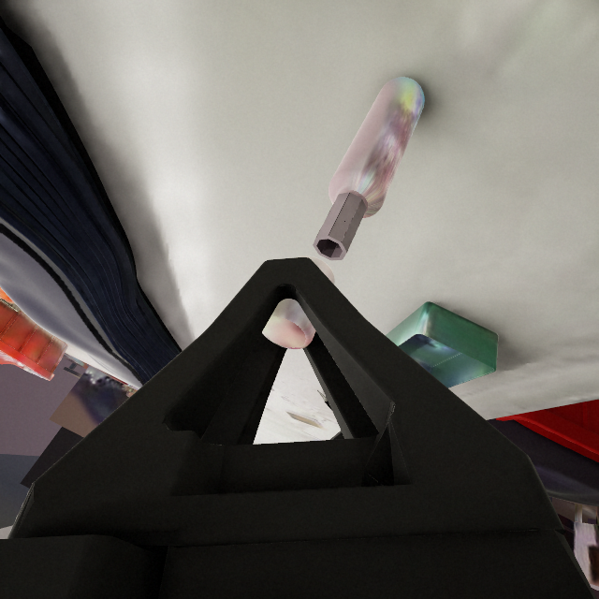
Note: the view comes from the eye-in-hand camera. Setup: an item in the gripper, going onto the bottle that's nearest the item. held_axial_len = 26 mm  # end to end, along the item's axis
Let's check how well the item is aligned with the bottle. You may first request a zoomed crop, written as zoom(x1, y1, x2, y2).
zoom(250, 190, 410, 350)
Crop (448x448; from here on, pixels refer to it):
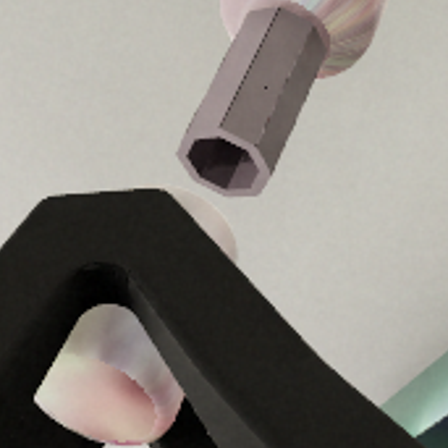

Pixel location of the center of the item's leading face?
(172,235)

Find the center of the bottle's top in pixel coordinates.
(223,164)

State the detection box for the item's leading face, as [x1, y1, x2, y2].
[107, 178, 240, 286]

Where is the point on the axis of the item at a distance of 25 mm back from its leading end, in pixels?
(97,392)

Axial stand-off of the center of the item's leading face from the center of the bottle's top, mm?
12.6 mm

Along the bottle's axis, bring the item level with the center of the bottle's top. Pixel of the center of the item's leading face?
(210,159)

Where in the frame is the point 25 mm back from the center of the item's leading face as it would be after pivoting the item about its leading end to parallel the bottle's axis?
(85,412)

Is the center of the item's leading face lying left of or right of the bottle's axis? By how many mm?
Left, 1.7 mm

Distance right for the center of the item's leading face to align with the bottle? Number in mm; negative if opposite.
+1.7

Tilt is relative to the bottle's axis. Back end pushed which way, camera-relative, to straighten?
Away from the camera.

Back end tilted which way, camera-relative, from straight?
Toward the camera.
